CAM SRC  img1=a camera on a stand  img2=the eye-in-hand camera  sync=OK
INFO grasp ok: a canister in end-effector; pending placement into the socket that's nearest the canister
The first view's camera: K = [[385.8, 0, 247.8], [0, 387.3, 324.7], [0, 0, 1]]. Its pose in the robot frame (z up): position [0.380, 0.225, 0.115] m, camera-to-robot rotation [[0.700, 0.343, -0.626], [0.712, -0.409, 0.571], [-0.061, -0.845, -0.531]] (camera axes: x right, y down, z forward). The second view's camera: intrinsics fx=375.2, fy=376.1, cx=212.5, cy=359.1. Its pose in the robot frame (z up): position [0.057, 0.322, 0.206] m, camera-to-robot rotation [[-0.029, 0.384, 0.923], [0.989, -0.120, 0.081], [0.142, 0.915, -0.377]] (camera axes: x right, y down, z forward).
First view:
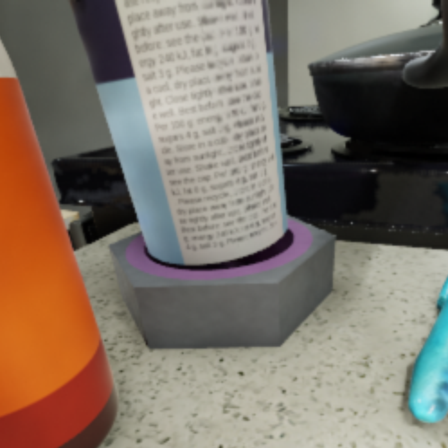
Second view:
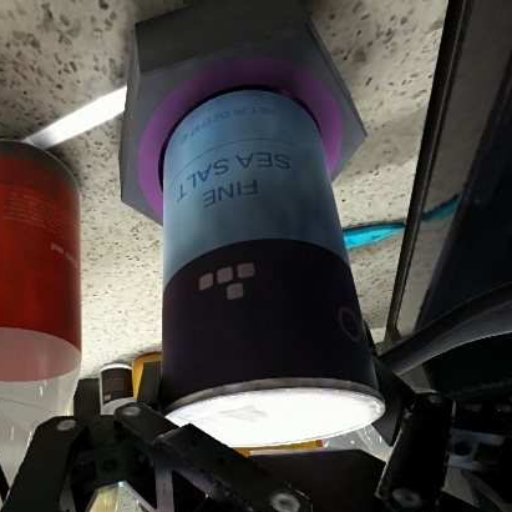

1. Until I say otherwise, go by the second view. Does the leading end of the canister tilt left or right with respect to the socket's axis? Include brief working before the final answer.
Leading end at x=242, y=172
50 mm back along its center line: x=250, y=247
If it were straight, that would be at x=260, y=247
The difference has a component of 8.7 px left
At about 2.09 px/mm, that's 8.7 / 2.09 = 4.2 mm
Its rear end leans asin(4.2 / 50) = 5° that way, so its leading end points right
=> right
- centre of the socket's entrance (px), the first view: x=219, y=239
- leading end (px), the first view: x=217, y=232
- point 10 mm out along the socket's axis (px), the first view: x=217, y=223
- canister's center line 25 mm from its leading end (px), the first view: x=209, y=189
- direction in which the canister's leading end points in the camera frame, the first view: [0.14, 0.81, 0.57]
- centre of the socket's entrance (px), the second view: x=239, y=170
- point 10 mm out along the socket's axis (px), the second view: x=242, y=184
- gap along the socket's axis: 4.1 mm
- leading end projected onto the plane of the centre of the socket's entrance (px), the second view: x=241, y=167
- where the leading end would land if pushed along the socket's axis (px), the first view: x=217, y=238
